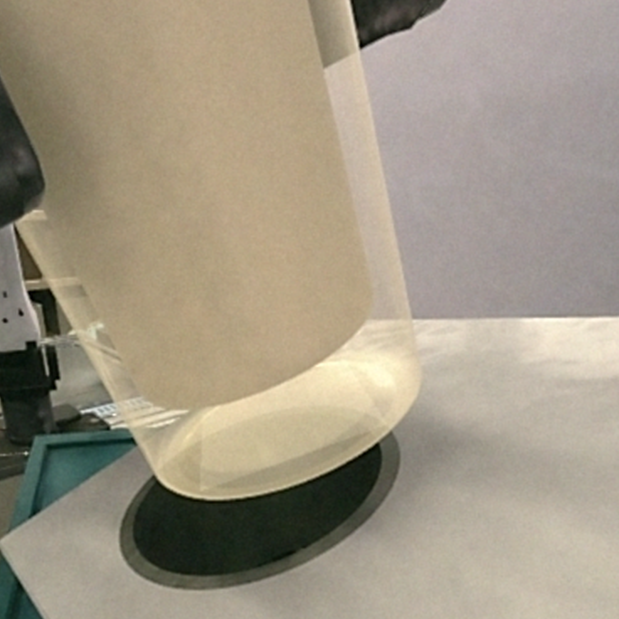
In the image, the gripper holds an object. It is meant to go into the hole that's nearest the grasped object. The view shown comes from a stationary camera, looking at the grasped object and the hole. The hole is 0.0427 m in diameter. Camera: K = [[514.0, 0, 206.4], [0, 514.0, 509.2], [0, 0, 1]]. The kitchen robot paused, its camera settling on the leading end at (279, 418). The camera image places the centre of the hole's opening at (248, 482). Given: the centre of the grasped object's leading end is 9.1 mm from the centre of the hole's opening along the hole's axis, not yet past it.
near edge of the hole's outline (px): (272, 562)
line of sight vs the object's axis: 65°
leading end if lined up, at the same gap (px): (229, 436)
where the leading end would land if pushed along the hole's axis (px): (295, 466)
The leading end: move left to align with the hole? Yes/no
yes
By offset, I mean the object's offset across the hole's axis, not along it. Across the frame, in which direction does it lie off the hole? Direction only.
right
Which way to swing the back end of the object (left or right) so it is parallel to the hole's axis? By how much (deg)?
1° right
